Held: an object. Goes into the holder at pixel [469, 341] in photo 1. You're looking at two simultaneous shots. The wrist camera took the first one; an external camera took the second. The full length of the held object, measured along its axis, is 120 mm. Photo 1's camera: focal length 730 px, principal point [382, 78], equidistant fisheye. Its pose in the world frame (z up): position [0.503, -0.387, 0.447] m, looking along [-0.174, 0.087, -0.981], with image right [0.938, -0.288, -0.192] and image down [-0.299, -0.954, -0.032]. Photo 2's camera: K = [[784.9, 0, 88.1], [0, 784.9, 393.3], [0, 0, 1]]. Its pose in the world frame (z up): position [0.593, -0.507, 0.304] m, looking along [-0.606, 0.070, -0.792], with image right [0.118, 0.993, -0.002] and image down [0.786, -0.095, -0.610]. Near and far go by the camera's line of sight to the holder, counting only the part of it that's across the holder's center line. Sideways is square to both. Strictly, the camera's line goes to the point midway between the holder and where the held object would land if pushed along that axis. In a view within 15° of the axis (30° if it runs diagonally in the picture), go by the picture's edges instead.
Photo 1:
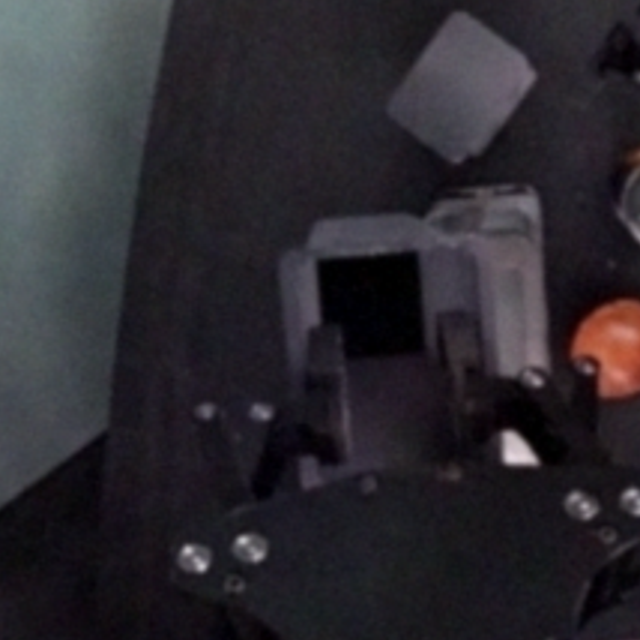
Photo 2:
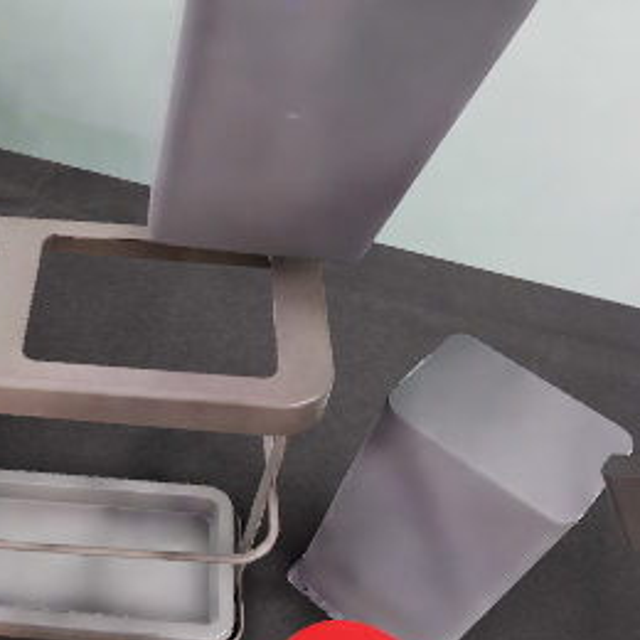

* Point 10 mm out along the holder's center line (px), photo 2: [155, 272]

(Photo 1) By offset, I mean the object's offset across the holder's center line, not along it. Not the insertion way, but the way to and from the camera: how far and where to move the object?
4.2 mm farther from the camera

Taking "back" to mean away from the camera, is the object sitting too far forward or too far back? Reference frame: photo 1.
too far forward
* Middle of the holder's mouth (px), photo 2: [152, 300]
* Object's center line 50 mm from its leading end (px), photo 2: [311, 45]
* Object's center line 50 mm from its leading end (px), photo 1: [377, 313]

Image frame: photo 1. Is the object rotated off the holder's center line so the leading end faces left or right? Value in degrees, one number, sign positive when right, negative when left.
-12

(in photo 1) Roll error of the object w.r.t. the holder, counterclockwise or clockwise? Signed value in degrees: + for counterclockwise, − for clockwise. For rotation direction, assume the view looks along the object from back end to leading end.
0

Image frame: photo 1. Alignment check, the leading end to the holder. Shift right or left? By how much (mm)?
Right, 46.0 mm

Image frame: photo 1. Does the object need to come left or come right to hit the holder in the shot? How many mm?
Right, 46.0 mm
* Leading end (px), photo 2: [257, 188]
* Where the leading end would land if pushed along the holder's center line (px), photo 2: [252, 210]
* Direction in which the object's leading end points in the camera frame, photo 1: [-0.07, 0.11, 0.99]
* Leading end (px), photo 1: [369, 288]
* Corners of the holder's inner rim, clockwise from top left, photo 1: [408, 271], [521, 265], [528, 407], [419, 411]

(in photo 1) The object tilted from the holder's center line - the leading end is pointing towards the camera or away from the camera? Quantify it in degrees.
Away, 11 degrees

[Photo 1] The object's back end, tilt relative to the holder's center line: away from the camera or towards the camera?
Towards
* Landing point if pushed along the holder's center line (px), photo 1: [373, 283]
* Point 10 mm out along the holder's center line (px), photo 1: [467, 349]

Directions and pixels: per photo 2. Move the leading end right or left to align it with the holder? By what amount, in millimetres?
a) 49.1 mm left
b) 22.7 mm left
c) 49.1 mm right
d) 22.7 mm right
b

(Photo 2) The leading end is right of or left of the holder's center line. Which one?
Right

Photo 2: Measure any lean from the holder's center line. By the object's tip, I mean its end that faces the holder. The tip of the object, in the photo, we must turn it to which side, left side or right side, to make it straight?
right

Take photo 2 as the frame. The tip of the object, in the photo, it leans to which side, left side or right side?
left

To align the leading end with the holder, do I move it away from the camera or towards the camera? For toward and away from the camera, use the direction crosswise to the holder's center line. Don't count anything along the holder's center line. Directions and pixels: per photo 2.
Towards

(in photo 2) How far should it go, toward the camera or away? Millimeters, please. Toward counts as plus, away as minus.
+40.2 mm
